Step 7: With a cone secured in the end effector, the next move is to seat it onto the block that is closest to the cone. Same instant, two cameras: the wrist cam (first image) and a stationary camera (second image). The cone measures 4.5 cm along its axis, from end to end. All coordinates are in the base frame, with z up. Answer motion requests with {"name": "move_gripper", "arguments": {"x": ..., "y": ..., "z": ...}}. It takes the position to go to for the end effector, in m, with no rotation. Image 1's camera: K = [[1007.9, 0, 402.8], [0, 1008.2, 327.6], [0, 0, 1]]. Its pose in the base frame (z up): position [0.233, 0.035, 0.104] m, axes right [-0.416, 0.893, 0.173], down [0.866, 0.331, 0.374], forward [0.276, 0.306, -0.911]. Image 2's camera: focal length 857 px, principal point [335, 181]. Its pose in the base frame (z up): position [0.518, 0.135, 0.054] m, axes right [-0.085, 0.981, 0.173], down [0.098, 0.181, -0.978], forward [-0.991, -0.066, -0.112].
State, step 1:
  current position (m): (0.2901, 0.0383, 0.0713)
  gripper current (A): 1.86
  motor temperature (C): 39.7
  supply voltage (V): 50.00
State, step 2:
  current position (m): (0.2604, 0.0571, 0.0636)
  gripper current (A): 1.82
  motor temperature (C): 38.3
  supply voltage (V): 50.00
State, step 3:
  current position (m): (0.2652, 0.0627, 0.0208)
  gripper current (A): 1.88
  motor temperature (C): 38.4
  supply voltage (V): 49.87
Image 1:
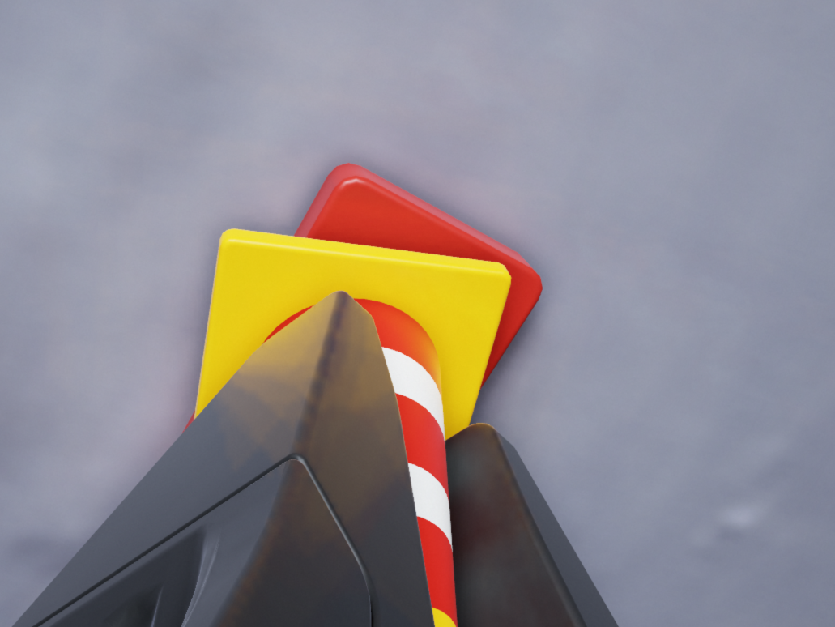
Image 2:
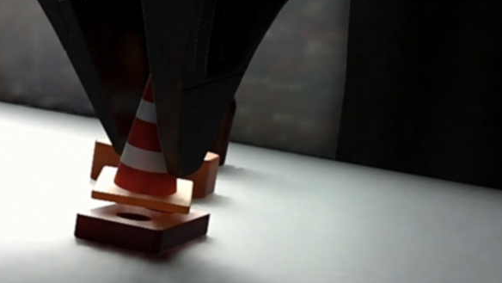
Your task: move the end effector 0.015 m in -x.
{"name": "move_gripper", "arguments": {"x": 0.2502, "y": 0.0627, "z": 0.0208}}
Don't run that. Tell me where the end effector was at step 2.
(0.2604, 0.0571, 0.0636)
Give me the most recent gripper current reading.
1.88 A
